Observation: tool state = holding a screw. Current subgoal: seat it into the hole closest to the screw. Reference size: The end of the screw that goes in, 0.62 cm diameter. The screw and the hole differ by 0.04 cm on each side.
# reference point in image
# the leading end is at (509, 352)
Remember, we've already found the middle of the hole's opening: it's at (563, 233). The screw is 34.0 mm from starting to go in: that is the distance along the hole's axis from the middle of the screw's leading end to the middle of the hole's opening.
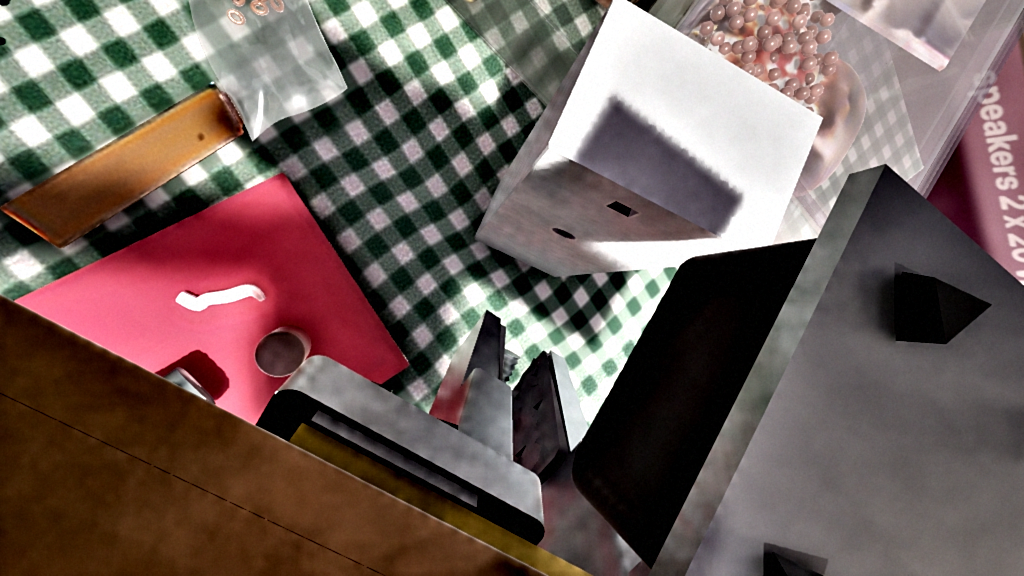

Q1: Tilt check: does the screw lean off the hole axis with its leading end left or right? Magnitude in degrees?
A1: Right, 3.0°

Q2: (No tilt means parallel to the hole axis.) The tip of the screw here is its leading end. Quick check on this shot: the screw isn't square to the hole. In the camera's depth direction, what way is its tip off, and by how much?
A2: Toward the camera, 7.4°

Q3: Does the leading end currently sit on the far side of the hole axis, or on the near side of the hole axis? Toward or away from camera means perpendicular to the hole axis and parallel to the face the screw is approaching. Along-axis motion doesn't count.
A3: Near side

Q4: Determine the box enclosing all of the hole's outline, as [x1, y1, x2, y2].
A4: [551, 227, 575, 239]

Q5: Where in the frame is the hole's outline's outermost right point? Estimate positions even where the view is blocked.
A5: (575, 238)

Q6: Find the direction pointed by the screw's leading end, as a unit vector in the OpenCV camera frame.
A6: [0.45, -0.89, -0.06]

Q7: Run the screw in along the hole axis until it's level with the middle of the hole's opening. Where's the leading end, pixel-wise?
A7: (563, 231)

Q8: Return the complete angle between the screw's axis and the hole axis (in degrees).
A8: 7.9°
